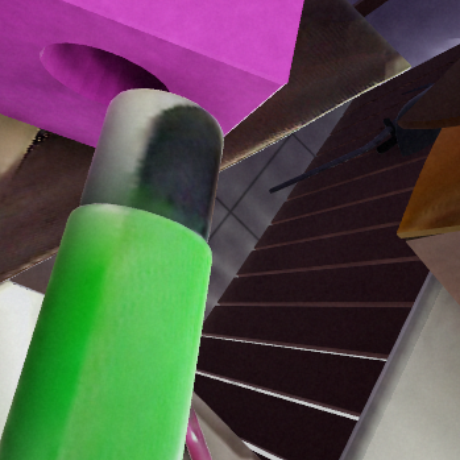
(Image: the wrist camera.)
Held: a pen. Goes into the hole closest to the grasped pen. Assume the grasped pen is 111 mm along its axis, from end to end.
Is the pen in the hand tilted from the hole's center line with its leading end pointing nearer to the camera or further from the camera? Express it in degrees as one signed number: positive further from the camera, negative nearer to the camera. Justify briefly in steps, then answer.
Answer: If it were straight, the pen would be seen about 64° from end-on
It's seen about 56° from end-on
Its tail end leans 64 - 56 = 8° nearer to the camera, so its leading end points further from the camera
=> 8
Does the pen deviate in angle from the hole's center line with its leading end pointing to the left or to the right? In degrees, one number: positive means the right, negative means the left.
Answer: -2
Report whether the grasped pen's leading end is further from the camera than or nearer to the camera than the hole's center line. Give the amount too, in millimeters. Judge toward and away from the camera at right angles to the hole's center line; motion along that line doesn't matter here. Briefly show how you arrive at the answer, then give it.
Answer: Leading end at (168, 114), hole at (106, 80)
Gap along the axis ≈ 6.8 mm
Pushed straight in, it lands at (179, 78)
Its miss has a component of 24.5 px nearer to the camera
Scale that way ≈ 2.88 px/mm
Offset = 24.5 / 2.88 = 8.5 mm
=> 8.5 mm nearer
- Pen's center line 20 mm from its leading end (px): (142, 231)
